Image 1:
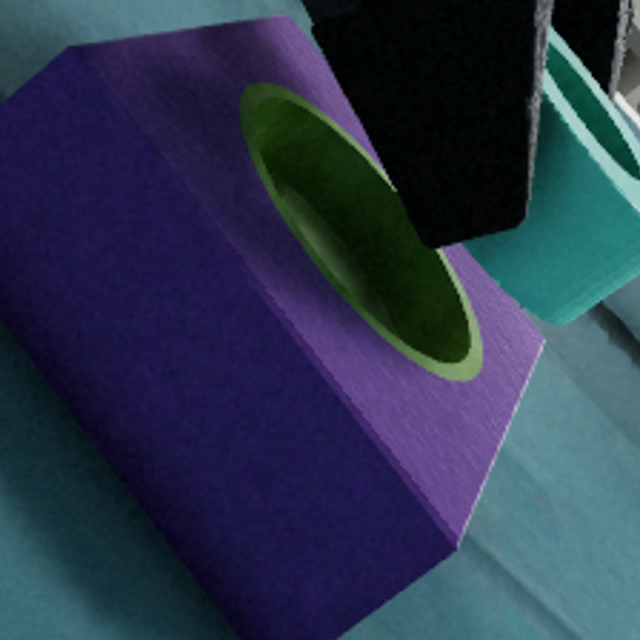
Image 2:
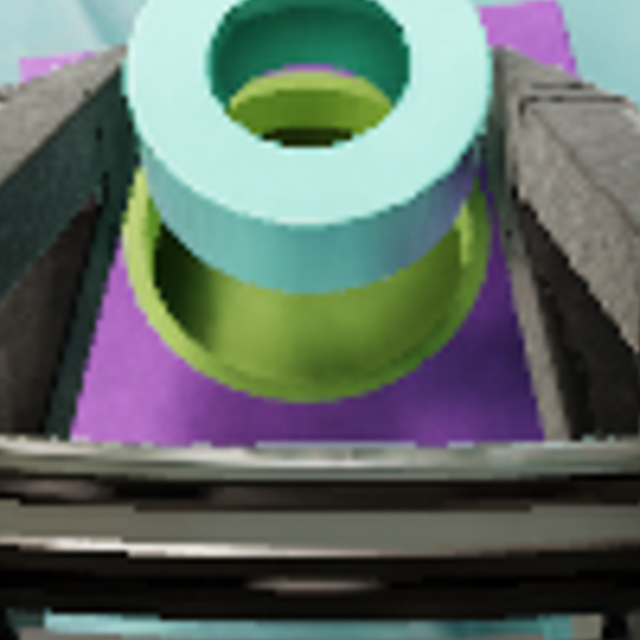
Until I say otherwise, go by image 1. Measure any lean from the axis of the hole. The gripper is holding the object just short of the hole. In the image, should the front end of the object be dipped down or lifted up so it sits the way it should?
down

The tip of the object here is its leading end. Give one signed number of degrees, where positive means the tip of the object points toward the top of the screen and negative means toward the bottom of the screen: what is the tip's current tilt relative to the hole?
2

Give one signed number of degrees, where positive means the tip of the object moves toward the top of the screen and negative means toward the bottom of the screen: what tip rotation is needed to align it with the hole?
-2

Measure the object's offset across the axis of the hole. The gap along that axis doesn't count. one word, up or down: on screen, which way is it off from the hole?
down

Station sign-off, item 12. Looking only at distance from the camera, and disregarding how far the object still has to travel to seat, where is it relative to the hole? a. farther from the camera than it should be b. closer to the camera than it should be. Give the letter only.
b
